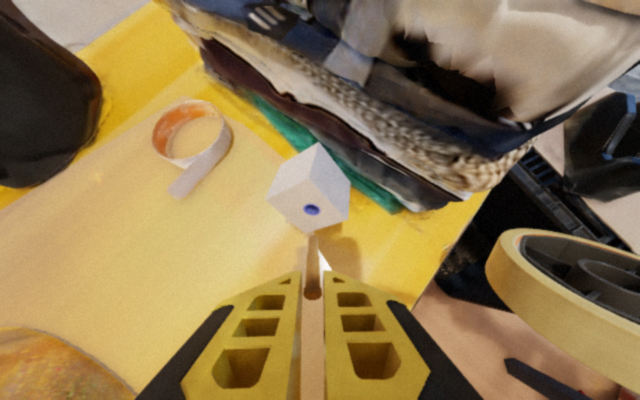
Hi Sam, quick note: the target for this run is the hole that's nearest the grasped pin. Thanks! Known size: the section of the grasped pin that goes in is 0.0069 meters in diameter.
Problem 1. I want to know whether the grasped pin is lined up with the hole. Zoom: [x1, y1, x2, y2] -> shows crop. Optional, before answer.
[230, 170, 360, 300]
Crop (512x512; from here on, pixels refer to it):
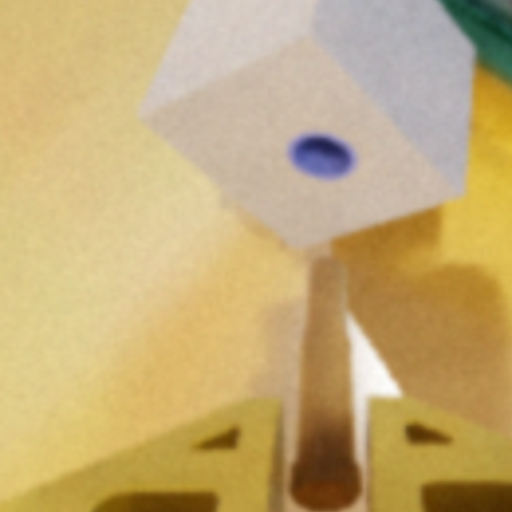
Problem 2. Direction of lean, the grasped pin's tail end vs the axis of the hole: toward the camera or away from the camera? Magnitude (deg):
12° toward
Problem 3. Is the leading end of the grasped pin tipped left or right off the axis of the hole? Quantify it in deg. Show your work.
Leading end at (326, 266)
30 mm back along its center line: (325, 455)
If it were straight, that would be at (284, 473)
The difference has a component of 35.4 px right
At about 8.27 px/mm, that's 35.4 / 8.27 = 4.3 mm
Its tail end leans asin(4.3 / 30) = 8° that way, so its leading end points left
Answer: 8° left
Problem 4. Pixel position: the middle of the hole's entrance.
(322, 156)
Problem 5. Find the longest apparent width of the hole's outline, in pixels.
58
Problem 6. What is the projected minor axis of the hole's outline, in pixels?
37
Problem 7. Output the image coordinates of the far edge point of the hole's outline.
(318, 174)
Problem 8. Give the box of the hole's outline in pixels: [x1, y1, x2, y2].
[293, 137, 351, 175]
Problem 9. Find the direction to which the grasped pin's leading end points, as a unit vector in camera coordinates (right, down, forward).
[-0.03, -0.59, 0.80]
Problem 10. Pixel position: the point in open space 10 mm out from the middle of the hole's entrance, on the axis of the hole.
(311, 204)
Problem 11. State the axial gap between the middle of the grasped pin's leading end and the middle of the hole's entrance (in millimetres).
20.8
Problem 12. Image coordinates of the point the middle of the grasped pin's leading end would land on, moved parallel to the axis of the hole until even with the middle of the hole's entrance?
(347, 161)
